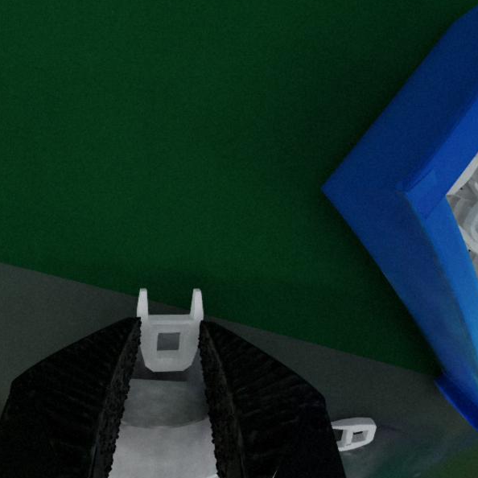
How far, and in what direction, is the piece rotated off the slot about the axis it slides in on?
10 degrees counterclockwise

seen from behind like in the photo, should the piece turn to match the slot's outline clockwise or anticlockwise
clockwise

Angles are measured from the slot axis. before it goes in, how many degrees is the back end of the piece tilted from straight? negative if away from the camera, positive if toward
-7°

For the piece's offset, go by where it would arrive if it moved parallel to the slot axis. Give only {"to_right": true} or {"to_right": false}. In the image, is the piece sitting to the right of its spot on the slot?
{"to_right": true}

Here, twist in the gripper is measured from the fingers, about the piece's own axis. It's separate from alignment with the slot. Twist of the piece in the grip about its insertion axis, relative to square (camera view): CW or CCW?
CCW

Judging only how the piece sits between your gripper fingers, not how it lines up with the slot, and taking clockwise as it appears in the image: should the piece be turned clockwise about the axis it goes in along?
Yes
